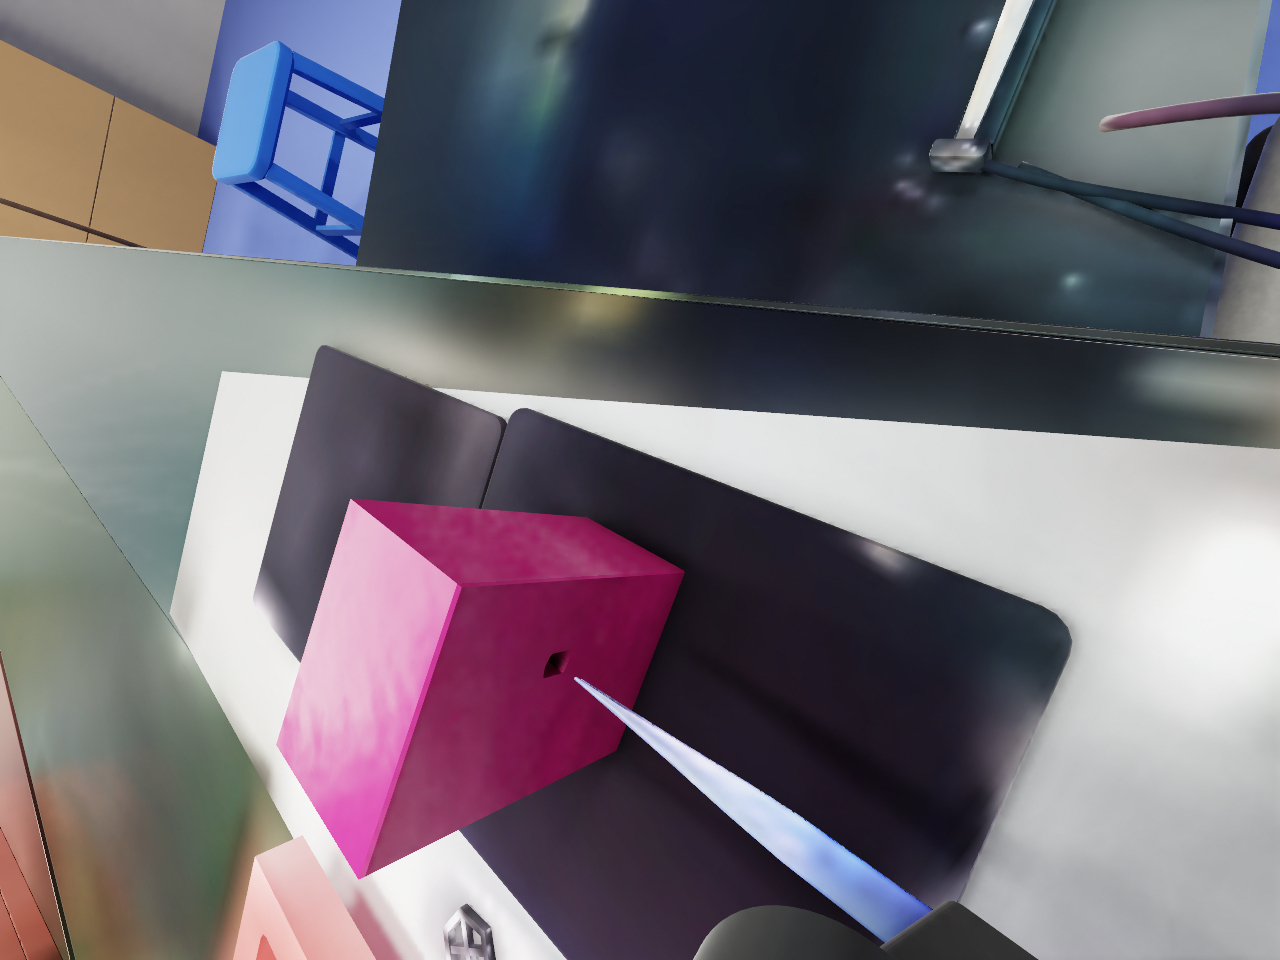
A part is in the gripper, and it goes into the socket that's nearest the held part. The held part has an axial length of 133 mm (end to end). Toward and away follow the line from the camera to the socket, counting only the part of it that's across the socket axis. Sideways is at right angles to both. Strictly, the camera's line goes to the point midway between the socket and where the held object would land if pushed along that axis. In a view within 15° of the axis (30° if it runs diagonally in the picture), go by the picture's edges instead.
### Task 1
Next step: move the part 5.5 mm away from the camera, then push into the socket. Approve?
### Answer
No. Swing the part's rear end 10° toward the camera, pivoting on its leading end. Then make that move, and slide it straight in.
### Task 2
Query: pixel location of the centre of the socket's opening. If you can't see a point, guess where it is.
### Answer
[556, 663]
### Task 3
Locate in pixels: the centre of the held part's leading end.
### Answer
[578, 679]
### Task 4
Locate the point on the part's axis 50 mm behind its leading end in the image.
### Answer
[802, 847]
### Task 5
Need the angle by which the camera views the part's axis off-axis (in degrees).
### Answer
70°
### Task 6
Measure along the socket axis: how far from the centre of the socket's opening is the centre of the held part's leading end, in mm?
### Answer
9.7 mm
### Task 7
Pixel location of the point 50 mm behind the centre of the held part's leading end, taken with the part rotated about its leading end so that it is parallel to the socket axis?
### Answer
[799, 855]
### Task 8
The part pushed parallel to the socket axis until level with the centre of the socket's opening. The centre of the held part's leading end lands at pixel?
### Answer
[547, 654]
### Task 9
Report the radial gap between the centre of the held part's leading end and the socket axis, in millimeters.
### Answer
5.5 mm
